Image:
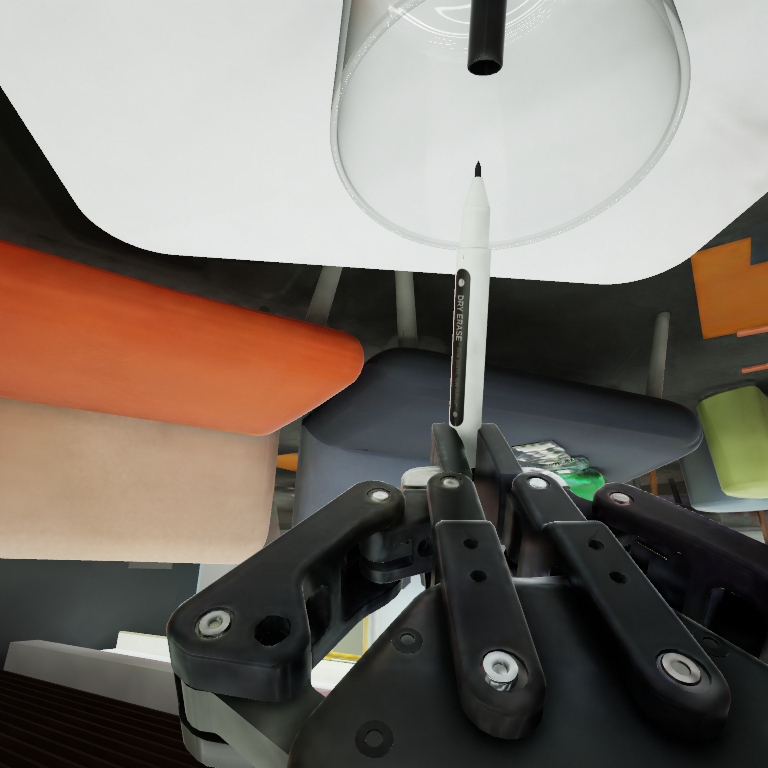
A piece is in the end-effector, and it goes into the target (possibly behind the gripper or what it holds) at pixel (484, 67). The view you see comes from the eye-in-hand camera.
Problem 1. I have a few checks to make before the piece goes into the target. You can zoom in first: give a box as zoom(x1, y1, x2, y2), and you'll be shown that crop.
zoom(400, 0, 700, 300)
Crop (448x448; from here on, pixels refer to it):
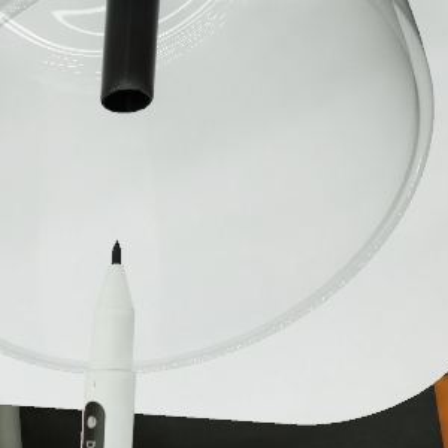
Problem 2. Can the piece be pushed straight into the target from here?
No. Tilt the piece's rear end 4 deg toward the camera, pivoting on its leading end. Then slide it straight in.
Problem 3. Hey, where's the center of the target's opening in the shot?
x=126, y=101
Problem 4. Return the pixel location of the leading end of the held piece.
x=117, y=238
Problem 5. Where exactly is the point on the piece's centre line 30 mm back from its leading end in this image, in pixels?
x=109, y=393
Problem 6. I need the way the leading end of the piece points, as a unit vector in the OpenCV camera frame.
[0.02, -0.98, -0.20]
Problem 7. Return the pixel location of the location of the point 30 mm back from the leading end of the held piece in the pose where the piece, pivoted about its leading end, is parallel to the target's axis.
x=108, y=392
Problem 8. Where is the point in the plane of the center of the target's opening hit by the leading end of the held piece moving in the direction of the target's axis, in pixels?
x=125, y=101
